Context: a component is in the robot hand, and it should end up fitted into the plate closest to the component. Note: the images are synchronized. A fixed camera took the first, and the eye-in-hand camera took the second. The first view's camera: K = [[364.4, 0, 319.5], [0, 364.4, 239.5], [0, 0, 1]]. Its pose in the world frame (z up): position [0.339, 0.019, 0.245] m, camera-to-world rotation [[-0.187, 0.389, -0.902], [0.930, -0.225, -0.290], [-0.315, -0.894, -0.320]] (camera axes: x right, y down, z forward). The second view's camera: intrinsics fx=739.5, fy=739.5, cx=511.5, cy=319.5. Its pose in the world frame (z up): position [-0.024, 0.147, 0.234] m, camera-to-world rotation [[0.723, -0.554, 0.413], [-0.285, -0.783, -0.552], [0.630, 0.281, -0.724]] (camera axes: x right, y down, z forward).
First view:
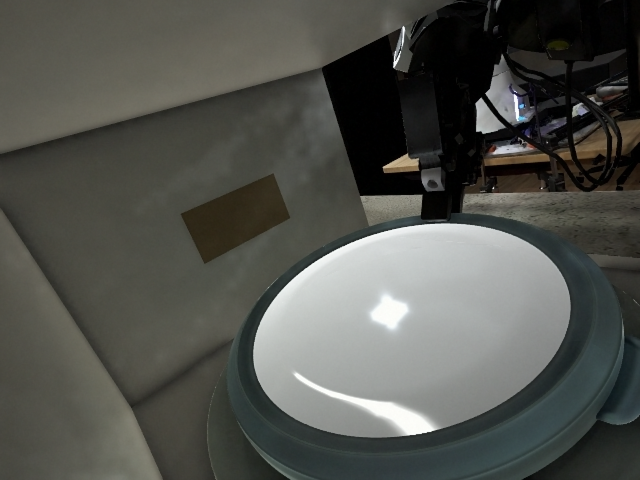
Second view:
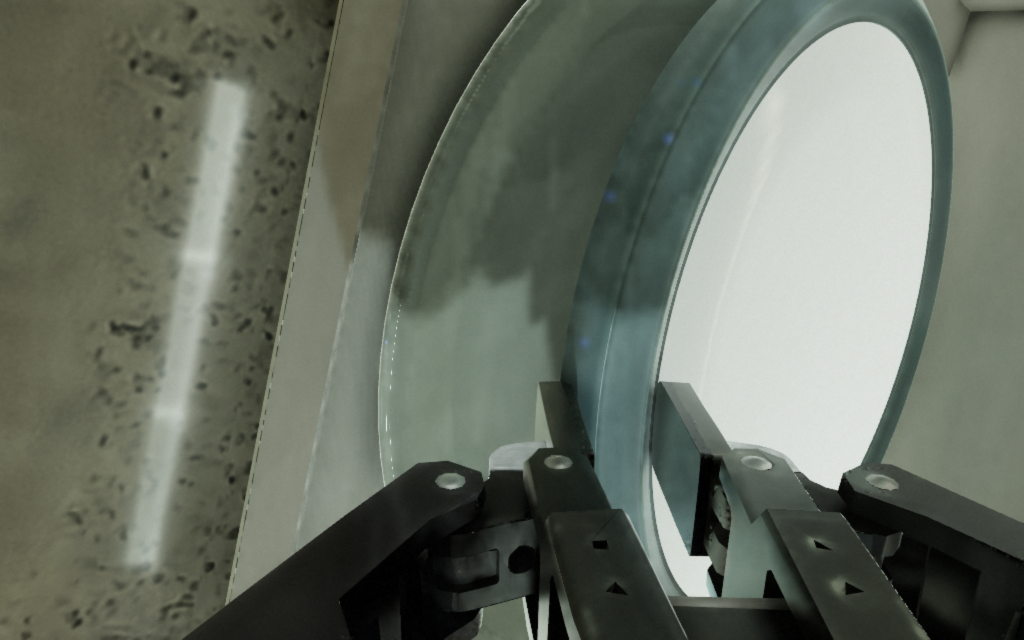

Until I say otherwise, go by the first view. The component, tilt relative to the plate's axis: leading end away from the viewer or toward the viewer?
Away
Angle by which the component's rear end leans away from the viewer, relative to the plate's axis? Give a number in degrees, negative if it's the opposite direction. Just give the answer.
-6
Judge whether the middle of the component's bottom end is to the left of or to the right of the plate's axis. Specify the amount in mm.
Right, 4.4 mm
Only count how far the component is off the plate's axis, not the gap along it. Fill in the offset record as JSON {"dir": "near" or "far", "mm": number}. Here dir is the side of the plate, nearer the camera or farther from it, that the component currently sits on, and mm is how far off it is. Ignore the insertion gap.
{"dir": "near", "mm": 8.6}
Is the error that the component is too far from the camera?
No
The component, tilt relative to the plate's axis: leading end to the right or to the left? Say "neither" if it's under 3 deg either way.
neither
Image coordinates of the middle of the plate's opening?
[401, 335]
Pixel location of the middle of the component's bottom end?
[403, 315]
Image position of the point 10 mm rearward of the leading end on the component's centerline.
[399, 303]
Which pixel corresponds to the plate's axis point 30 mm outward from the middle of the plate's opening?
[390, 297]
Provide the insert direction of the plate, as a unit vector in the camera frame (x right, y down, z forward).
[0.32, 0.89, 0.32]
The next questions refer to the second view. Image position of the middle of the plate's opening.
[720, 318]
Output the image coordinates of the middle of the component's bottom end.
[784, 309]
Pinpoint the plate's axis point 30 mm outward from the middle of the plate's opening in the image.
[799, 344]
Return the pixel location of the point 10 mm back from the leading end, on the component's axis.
[814, 315]
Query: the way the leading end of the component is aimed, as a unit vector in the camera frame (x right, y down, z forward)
[-0.70, -0.23, 0.68]
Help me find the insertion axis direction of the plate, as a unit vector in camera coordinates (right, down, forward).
[-0.63, -0.28, 0.72]
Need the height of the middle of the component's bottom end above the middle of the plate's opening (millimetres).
20.2 mm
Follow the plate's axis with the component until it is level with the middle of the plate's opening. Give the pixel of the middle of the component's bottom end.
[732, 293]
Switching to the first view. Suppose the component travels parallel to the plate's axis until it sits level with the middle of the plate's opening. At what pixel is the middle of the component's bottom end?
[410, 341]
